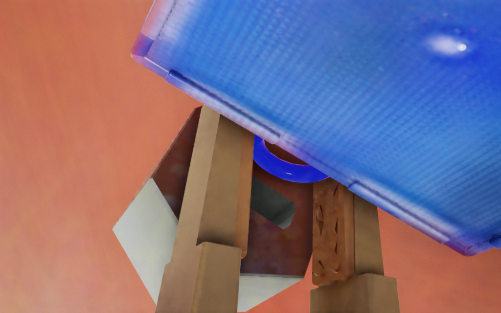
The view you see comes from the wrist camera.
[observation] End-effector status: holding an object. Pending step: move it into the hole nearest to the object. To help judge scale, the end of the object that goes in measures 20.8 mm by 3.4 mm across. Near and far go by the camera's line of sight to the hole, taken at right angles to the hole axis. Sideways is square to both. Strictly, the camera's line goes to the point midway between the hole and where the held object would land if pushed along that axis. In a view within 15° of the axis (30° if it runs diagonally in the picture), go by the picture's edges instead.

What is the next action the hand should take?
Tilt the object's back end 3° to the far side, pivoting on its leading end. Turn it 5° clockwise, as seen from its back end. Move the object 2 mm to the near side. Then slide it straight in.
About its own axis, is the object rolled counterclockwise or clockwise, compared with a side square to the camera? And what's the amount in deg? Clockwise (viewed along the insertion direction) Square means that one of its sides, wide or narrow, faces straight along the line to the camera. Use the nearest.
Counterclockwise, 23°
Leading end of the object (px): (269, 168)
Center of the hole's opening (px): (248, 189)
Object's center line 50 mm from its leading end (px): (417, 39)
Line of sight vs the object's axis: 38°
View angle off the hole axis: 38°
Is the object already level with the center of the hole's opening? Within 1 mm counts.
No
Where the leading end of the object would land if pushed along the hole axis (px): (252, 184)
